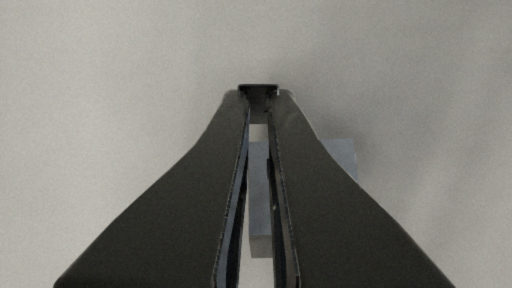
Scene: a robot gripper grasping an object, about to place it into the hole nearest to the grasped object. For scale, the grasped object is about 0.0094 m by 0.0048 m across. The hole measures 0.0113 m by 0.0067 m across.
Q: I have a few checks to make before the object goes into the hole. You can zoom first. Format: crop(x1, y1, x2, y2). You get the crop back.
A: crop(220, 40, 390, 210)
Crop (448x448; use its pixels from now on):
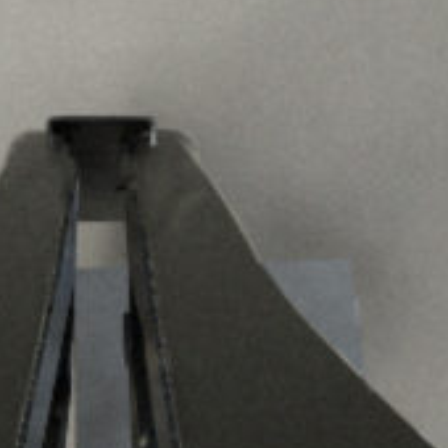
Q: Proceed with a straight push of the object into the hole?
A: No. Tilt the object's tail end 8° further from the camera, pivoting on its leading end. Move the object 7 mm to the right. Then slide it straight in.
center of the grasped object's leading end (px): [104, 240]
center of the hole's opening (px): [173, 337]
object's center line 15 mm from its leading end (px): [102, 172]
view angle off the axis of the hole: 29°
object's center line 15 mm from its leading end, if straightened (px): [99, 151]
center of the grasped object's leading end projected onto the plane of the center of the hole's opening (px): [110, 335]
